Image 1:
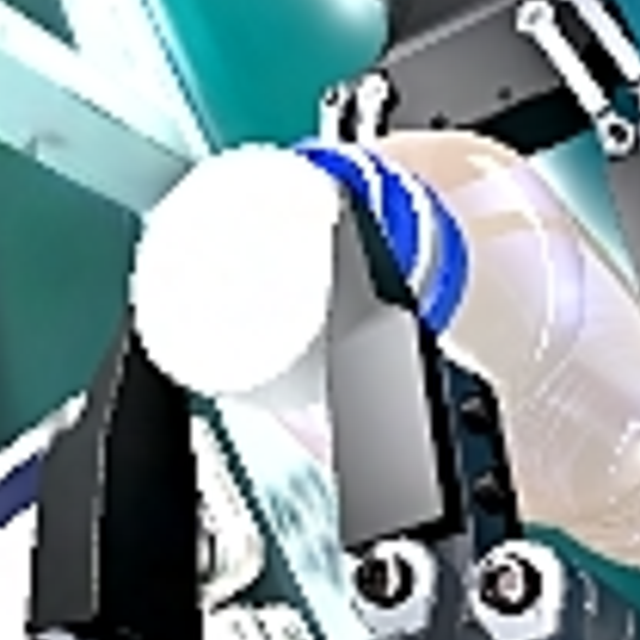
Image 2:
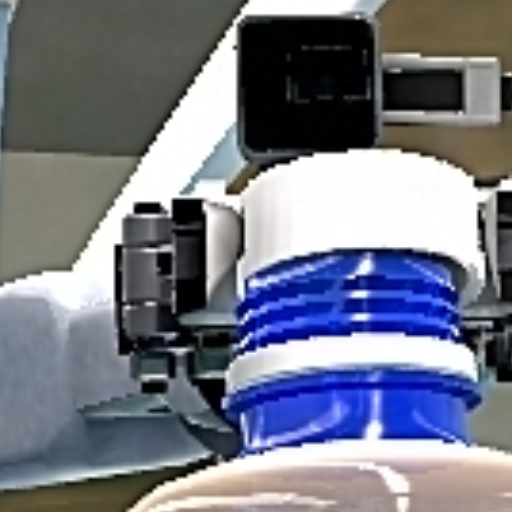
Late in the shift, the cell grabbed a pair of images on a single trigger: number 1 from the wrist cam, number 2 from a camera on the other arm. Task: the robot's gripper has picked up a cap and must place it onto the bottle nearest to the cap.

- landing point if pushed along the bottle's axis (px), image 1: [295, 297]
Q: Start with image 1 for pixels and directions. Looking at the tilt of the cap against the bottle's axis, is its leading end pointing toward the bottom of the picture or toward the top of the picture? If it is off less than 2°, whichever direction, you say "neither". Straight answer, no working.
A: up
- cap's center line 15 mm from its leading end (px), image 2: [356, 198]
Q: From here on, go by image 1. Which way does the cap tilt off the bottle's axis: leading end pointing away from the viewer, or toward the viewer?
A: away
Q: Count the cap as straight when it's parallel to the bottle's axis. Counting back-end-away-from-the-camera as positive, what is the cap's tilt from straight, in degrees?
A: -3 degrees
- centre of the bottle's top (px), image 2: [346, 283]
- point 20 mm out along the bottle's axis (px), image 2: [340, 150]
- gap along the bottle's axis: 2.0 mm
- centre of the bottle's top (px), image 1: [299, 224]
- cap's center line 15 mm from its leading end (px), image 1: [230, 264]
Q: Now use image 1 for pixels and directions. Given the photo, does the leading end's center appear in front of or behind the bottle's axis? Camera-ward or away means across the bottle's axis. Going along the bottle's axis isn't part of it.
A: in front
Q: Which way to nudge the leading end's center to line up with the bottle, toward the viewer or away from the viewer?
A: away
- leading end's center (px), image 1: [287, 293]
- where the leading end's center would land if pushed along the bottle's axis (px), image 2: [362, 304]
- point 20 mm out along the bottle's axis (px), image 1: [224, 170]
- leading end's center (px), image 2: [361, 291]
